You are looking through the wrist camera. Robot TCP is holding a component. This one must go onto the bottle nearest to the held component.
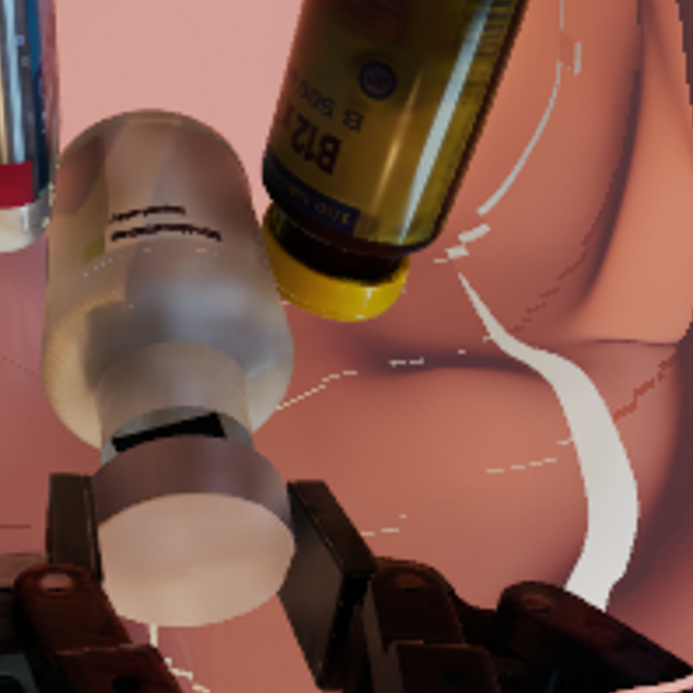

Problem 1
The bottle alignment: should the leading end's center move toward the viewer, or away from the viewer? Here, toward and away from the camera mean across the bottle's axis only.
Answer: Away
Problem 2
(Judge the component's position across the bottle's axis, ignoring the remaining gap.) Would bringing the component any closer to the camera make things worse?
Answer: Yes
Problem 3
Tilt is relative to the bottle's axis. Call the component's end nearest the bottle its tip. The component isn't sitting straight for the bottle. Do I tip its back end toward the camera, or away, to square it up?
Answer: Away
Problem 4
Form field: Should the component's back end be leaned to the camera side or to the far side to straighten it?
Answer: The back end should be leaned 4° to the far side.
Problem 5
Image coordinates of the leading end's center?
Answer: (183, 510)
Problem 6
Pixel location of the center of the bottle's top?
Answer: (178, 459)
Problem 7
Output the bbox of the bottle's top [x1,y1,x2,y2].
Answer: [100, 406, 255, 507]
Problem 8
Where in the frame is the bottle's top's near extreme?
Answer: (172, 406)
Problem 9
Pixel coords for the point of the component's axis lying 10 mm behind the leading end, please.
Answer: (186, 552)
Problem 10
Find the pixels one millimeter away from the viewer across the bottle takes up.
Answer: 3.3
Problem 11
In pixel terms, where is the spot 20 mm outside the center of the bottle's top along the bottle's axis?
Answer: (186, 543)
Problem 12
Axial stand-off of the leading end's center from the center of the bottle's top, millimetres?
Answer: 13.9 mm
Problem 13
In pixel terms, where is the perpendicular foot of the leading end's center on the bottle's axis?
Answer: (183, 516)
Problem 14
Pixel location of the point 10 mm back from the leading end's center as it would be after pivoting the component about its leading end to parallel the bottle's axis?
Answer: (187, 555)
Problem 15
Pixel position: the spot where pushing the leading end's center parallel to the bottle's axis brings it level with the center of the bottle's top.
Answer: (178, 453)
